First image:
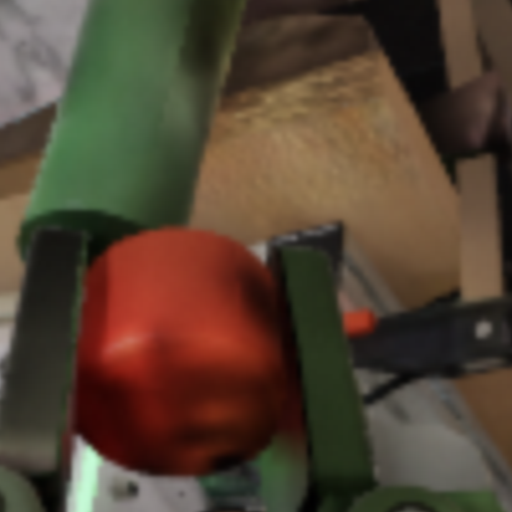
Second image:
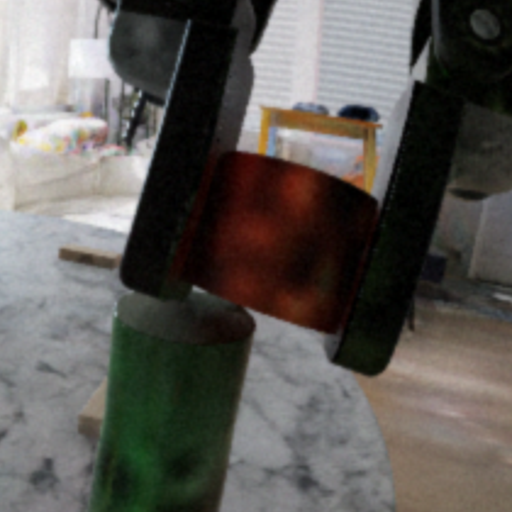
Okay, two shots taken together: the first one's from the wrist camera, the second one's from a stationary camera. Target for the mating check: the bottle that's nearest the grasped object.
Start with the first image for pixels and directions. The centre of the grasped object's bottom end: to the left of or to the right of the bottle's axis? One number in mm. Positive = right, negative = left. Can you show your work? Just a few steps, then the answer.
Leading end at (178, 305), bottle at (97, 261)
Gap along the axis ≈ 3.9 mm
Pushed straight on, it lands at (183, 280)
Its miss has a component of 87.8 px right
Scale that way ≈ 7.98 px/mm
Offset = 87.8 / 7.98 = 11.0 mm
=> 11.0
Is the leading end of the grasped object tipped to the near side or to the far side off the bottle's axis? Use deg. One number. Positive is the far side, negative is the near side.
16
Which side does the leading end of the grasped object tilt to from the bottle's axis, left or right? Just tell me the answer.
left
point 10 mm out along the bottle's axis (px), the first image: (80, 328)
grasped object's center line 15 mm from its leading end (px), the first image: (180, 394)
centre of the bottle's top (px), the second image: (185, 313)
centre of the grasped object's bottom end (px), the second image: (262, 305)
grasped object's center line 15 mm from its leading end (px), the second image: (295, 202)
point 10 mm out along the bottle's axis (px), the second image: (193, 247)
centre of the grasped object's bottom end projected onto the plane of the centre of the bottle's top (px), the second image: (257, 330)
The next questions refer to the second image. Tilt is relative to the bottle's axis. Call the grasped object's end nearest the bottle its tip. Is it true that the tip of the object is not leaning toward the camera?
No
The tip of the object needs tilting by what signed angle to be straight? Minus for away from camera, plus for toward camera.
-15°
